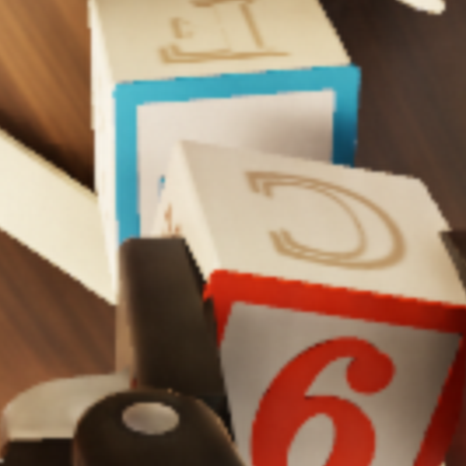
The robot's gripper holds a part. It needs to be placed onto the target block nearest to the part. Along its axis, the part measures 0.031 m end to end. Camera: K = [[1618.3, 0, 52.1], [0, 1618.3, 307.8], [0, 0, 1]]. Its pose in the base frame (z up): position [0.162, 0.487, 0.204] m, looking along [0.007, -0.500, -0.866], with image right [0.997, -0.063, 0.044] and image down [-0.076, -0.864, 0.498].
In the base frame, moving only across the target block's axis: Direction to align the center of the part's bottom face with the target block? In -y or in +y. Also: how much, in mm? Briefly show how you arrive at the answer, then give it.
Move right ≈ -0.5 mm, along [0.96, 0.27, 0.00]
Move away from the camera ≈ -6.4 mm, along [0.27, -0.96, 0.00]
y: -0.5 × 0.27 + -6.4 × -0.96 = 6.0 mm
Final answer: 6.0 mm +y

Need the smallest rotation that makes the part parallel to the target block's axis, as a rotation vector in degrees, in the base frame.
[0, 1, 0]

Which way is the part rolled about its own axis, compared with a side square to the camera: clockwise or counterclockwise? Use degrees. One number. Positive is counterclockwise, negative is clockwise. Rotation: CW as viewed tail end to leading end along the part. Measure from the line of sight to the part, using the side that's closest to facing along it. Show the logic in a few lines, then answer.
Across its leading end, its midline runs from (145, 252) to (384, 290)
Square to the camera, that would run from (147, 306) to (387, 235)
So it's rolled about 29° clockwise
Final answer: -29

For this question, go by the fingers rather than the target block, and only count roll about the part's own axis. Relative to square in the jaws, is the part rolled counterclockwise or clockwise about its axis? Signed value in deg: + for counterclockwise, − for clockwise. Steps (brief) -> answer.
Across its leading end, its midline runs from (145, 252) to (384, 290)
Square in the fingers, that would run from (142, 272) to (389, 269)
So it's rolled about 11° clockwise
Final answer: -11

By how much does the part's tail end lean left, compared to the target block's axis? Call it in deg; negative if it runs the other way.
1

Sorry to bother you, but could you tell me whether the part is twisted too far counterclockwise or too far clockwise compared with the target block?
Clockwise

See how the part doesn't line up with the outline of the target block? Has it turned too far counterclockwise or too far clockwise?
clockwise

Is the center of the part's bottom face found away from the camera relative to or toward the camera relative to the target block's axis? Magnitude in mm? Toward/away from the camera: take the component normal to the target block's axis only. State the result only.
6.4 mm away

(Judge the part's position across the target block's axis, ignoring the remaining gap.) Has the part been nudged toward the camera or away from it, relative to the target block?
Away from it

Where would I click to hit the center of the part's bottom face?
(266, 271)

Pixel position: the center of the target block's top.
(233, 186)

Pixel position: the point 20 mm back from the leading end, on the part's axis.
(294, 363)

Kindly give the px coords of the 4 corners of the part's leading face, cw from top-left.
(175, 135), (423, 176), (348, 394), (118, 360)

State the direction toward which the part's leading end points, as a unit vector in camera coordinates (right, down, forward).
[-0.03, -0.50, 0.86]

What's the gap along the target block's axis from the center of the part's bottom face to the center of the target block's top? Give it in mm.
10.5 mm

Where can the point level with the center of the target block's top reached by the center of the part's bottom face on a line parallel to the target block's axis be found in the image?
(252, 229)

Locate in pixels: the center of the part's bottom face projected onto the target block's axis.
(246, 226)

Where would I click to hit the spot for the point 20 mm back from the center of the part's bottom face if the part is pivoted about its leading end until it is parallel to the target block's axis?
(296, 362)
